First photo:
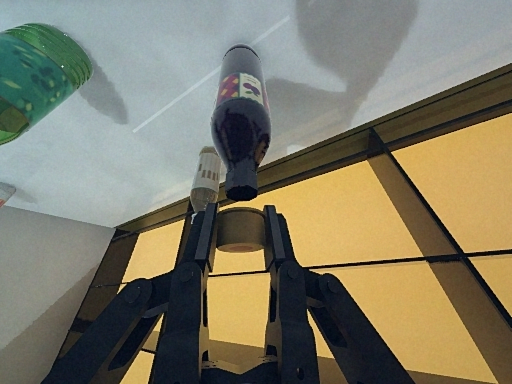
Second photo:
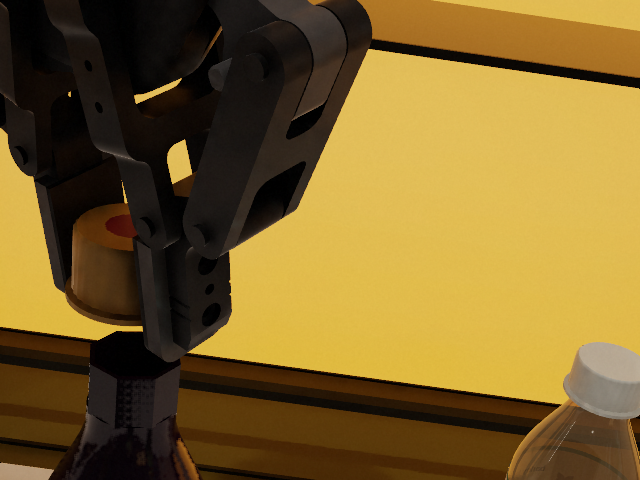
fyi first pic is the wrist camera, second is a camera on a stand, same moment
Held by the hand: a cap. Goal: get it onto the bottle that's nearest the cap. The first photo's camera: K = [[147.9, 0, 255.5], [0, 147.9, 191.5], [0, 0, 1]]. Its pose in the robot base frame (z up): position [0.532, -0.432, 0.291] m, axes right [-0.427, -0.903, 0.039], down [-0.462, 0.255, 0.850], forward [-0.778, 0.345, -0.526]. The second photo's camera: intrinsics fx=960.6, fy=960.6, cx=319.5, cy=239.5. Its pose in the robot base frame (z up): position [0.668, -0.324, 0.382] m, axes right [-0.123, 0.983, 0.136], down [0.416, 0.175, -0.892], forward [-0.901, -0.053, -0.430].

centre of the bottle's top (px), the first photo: (241, 194)
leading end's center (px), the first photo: (241, 217)
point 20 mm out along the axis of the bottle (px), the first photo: (241, 218)
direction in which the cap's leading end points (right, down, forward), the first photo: [-0.04, -0.85, 0.53]
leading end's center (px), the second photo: (129, 293)
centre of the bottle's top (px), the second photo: (135, 353)
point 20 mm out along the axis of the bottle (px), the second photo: (139, 291)
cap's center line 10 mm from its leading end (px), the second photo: (131, 260)
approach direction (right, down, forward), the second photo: [-0.14, 0.89, 0.43]
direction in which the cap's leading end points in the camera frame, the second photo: [-0.13, 0.89, 0.43]
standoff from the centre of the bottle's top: 20.4 mm
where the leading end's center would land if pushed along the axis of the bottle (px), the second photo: (125, 358)
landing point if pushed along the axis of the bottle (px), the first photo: (241, 191)

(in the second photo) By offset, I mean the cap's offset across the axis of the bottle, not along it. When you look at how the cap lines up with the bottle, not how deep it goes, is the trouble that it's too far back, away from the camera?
No

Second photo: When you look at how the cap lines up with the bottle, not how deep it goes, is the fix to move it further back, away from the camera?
Yes

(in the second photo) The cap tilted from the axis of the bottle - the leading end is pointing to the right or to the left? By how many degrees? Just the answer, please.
0°

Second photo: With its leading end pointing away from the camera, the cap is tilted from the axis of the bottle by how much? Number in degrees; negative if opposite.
0

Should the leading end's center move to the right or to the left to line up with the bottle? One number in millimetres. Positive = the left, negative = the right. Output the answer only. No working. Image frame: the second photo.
-2.6

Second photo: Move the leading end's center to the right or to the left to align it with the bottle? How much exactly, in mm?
right, 2.6 mm
